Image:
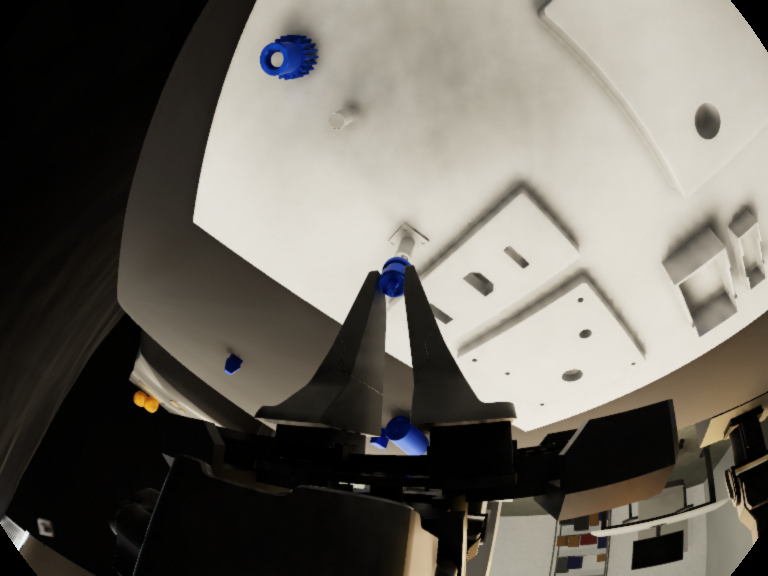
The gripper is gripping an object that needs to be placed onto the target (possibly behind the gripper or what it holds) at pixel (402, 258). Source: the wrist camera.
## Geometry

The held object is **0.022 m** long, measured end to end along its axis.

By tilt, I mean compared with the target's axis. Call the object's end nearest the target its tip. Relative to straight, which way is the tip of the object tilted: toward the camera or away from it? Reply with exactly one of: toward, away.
away
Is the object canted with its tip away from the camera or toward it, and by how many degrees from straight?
Tip away from the camera, 16°
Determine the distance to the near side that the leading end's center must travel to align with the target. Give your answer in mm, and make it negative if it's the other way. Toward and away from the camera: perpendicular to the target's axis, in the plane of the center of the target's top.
-3.8
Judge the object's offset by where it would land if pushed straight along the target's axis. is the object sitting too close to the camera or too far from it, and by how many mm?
too close to the camera, 3.8 mm
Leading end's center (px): (397, 270)
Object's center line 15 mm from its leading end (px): (393, 284)
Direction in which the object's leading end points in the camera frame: [0.18, -0.46, 0.87]
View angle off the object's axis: 26°
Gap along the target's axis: 14.4 mm
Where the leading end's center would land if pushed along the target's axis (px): (404, 253)
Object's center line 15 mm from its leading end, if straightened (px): (390, 291)
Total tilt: 16°
